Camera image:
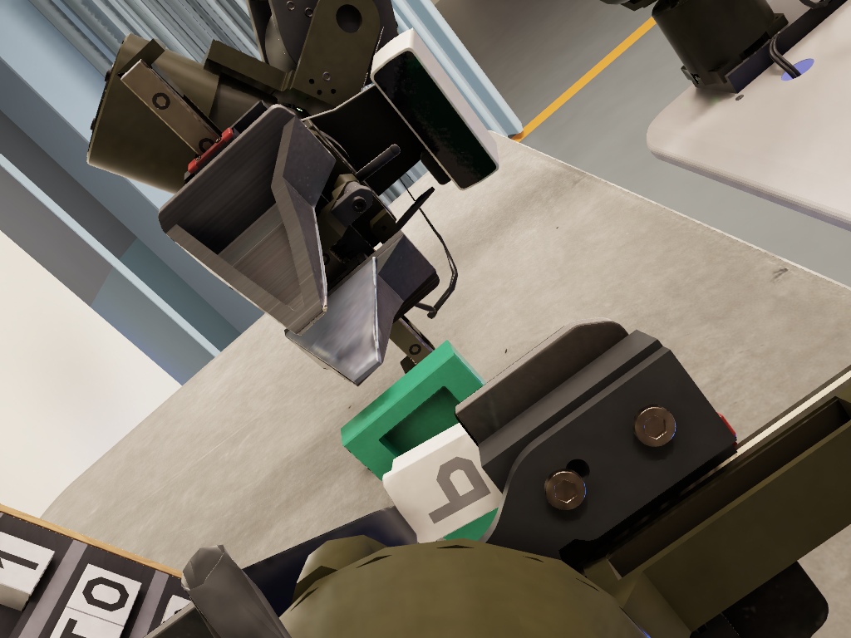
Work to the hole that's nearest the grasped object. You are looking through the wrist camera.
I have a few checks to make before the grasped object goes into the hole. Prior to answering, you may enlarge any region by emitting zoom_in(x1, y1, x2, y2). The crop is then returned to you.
zoom_in(350, 300, 600, 550)
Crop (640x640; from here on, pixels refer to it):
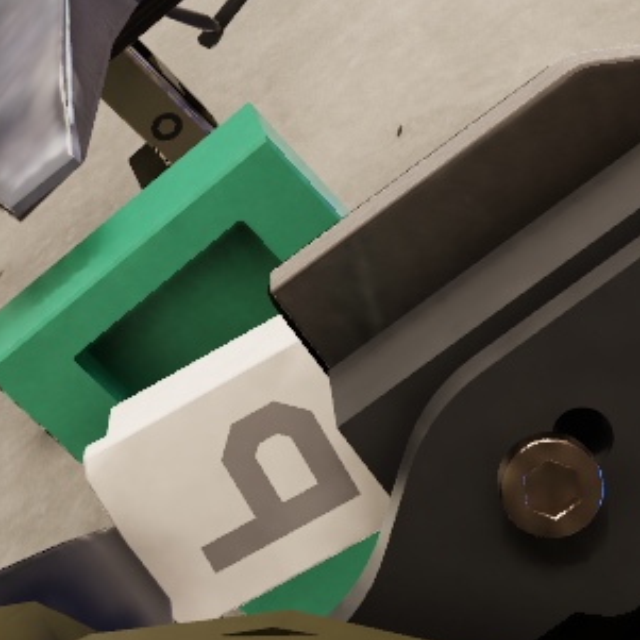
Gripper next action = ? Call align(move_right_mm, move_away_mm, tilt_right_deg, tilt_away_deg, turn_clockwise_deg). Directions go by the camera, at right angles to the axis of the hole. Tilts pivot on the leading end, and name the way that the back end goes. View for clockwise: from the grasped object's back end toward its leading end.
align(-0.1, 3.6, 5, 15, -10)
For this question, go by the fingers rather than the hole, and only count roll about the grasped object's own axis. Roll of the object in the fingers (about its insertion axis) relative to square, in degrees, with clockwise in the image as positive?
7.2°
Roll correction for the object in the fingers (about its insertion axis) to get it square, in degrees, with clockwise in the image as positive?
-7.2°
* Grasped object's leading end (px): [253, 442]
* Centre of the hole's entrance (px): [222, 355]
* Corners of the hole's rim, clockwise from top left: [71, 358], [240, 218], [368, 352], [204, 485]
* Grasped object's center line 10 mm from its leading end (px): [256, 477]
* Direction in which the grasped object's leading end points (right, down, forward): [0.01, -0.15, 0.99]
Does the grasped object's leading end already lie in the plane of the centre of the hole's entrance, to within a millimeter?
No
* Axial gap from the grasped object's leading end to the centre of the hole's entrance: 24.3 mm
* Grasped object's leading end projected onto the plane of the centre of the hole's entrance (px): [214, 331]
